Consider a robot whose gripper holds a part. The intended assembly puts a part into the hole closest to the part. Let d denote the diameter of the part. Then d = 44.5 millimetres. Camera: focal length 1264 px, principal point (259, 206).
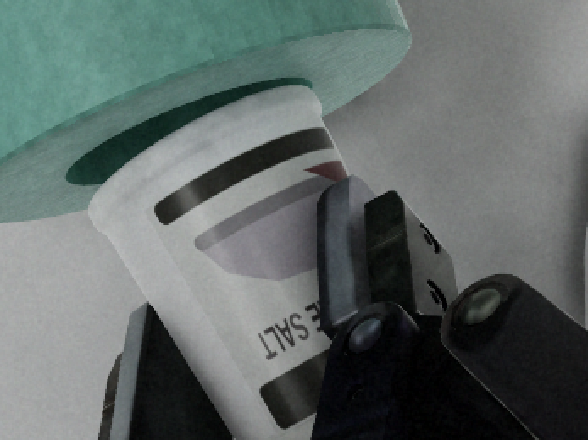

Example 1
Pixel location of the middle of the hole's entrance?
(190, 133)
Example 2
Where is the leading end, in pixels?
(199, 149)
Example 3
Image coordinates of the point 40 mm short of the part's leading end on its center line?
(312, 354)
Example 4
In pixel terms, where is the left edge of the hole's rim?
(66, 182)
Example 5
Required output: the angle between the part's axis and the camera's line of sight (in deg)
78°
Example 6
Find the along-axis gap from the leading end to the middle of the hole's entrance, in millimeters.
2.4 mm
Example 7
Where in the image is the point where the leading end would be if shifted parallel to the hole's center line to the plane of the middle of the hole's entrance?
(194, 136)
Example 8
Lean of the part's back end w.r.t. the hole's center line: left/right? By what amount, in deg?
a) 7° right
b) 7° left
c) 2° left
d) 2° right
a
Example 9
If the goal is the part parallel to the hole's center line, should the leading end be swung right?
Yes
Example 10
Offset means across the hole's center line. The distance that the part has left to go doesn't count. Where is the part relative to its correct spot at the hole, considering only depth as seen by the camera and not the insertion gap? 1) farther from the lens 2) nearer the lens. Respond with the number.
1
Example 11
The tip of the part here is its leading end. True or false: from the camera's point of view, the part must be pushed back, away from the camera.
False
